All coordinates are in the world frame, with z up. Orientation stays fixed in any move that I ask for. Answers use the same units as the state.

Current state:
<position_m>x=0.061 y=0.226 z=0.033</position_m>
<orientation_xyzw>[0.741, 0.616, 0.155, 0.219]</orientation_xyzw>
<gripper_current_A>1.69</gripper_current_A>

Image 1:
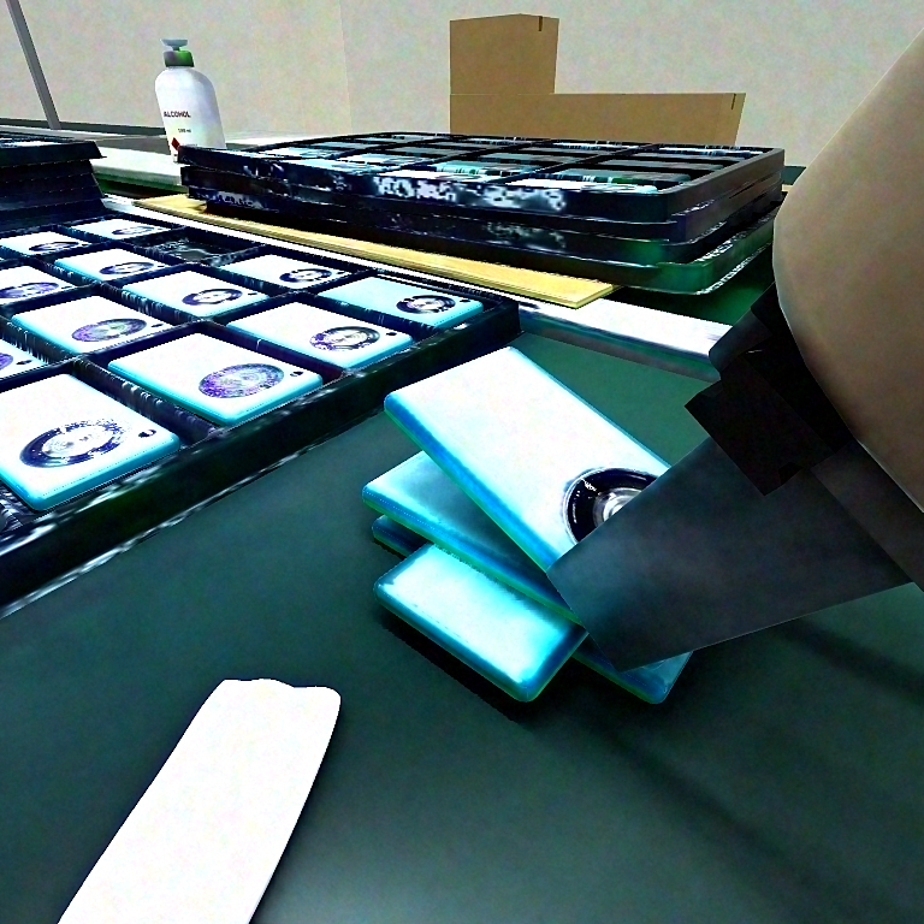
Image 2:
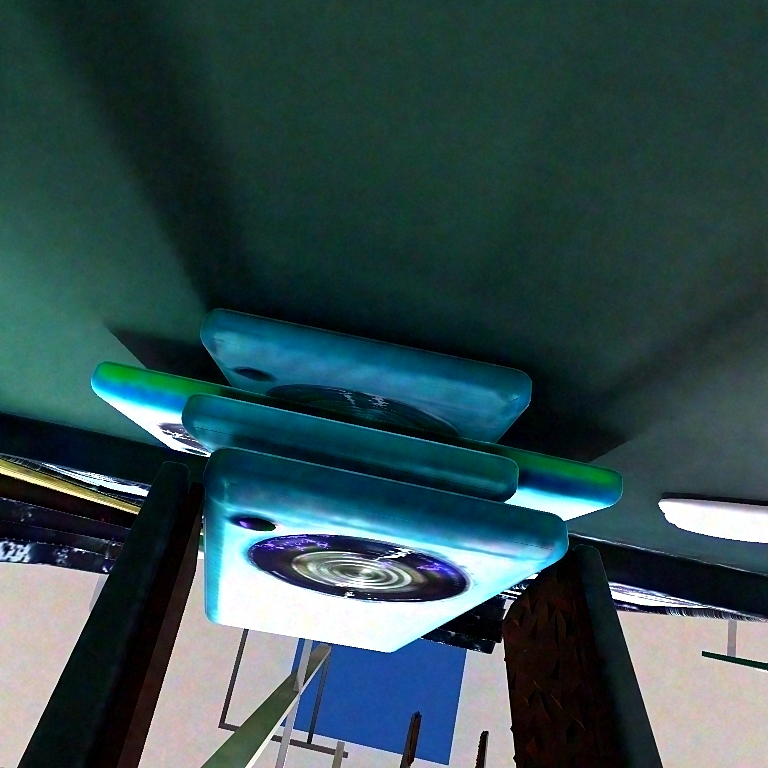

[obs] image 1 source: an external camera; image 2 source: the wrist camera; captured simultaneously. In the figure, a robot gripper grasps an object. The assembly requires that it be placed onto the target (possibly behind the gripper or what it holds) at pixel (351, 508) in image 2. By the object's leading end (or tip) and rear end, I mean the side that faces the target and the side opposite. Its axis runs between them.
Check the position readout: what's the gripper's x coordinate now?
0.061 m
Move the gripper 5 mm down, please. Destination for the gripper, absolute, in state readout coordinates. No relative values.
x=0.061 y=0.226 z=0.028
